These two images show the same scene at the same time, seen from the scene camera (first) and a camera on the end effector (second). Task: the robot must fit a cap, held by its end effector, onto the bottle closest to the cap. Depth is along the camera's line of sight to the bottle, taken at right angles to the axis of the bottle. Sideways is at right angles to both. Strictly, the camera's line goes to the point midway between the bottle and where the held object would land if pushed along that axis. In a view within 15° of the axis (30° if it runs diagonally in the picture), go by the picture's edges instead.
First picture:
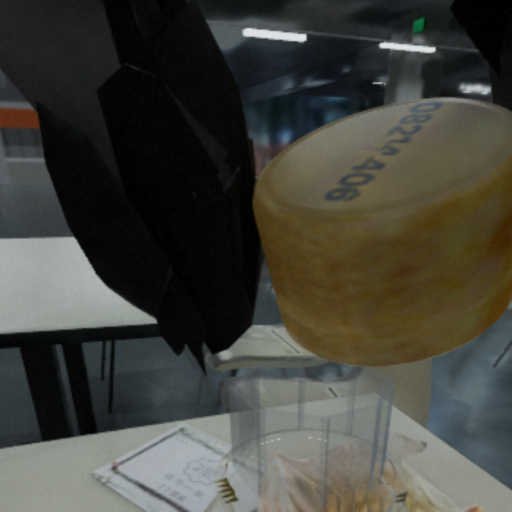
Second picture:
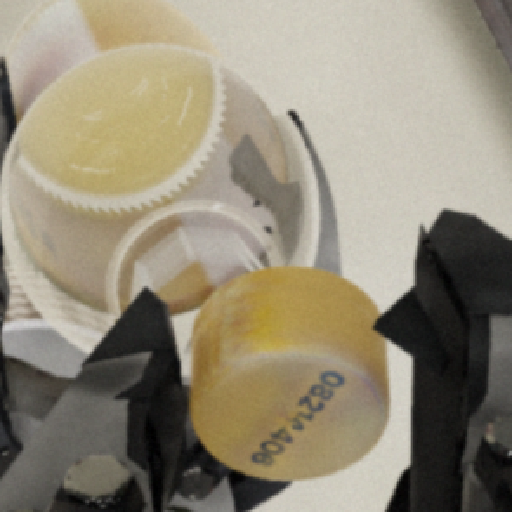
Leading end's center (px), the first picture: (391, 291)
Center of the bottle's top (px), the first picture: (312, 383)
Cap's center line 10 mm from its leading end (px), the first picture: (384, 217)
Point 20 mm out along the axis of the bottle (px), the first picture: (318, 230)
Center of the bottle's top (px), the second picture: (211, 323)
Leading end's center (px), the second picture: (288, 336)
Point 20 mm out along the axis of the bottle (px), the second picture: (235, 374)
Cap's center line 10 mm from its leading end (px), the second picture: (289, 384)
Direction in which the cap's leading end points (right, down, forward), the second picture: [-0.01, -0.69, 0.72]
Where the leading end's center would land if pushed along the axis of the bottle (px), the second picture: (270, 306)
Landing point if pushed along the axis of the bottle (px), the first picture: (380, 381)
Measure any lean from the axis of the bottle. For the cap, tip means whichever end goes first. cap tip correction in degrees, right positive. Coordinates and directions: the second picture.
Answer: -19.3
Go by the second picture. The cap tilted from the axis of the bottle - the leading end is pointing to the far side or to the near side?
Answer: Near side
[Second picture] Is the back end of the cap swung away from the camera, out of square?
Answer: Yes
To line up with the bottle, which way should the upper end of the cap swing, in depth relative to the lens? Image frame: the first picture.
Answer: Away from the lens
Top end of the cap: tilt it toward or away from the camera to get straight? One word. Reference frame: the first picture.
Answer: away
